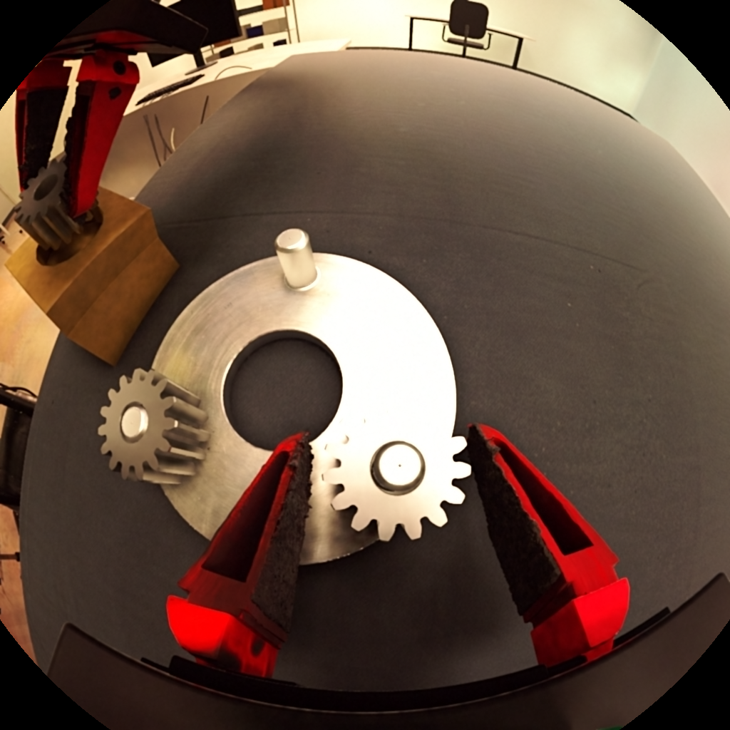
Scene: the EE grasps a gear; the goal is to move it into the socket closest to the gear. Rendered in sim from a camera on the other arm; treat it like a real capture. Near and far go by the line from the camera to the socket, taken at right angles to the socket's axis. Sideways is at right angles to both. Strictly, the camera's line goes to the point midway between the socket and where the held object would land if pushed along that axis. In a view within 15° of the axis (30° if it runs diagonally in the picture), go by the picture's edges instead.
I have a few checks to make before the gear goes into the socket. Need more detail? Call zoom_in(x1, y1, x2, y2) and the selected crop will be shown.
zoom_in(0, 180, 130, 310)
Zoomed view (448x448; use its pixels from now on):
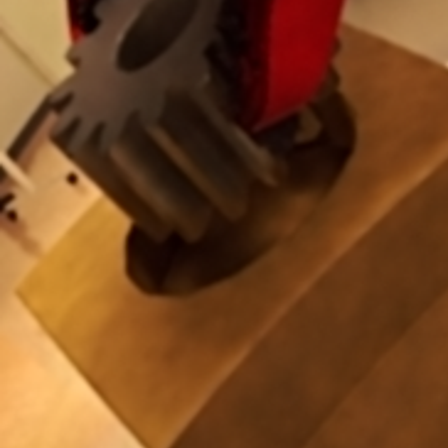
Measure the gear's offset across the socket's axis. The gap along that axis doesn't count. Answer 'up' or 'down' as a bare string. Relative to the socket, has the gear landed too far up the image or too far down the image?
up
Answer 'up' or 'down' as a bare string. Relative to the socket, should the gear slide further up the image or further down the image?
down
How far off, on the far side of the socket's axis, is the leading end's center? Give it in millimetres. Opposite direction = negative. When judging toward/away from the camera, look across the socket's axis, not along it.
8.2
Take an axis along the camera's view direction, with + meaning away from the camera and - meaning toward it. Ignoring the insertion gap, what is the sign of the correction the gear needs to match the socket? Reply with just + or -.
-
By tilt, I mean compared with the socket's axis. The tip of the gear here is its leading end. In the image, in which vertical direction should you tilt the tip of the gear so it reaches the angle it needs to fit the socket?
Down
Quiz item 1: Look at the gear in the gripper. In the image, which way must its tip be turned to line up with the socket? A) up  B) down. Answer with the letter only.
B
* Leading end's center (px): (231, 123)
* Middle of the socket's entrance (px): (236, 183)
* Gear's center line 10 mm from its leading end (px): (202, 86)
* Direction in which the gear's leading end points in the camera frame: [-0.29, 0.17, 0.94]
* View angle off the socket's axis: 59 degrees
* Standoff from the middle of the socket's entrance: 5.4 mm
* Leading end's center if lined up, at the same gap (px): (223, 157)
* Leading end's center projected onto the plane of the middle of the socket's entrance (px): (243, 147)
